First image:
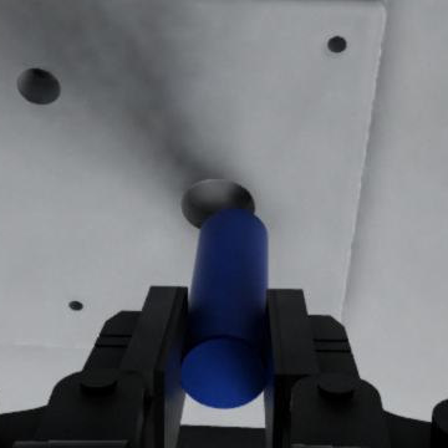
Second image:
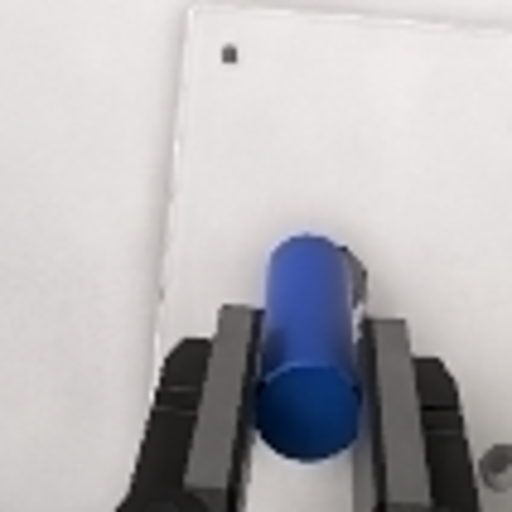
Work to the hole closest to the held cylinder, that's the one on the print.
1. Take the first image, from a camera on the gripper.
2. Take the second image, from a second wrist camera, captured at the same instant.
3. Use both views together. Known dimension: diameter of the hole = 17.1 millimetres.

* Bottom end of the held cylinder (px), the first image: (233, 238)
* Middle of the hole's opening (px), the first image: (217, 207)
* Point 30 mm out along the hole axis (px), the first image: (208, 306)
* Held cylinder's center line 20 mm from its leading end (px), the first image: (230, 285)
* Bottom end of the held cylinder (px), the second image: (307, 272)
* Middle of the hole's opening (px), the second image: (325, 287)
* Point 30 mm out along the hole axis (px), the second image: (334, 315)
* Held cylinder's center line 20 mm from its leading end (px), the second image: (307, 320)
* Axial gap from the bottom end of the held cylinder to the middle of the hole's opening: 6.4 mm
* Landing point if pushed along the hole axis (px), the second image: (307, 267)
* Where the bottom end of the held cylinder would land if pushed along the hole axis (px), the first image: (235, 219)
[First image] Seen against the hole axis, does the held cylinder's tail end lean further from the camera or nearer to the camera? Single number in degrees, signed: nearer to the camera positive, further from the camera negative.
15.8
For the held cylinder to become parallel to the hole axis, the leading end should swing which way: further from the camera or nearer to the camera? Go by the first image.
Nearer
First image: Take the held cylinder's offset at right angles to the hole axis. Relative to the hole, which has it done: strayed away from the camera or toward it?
away
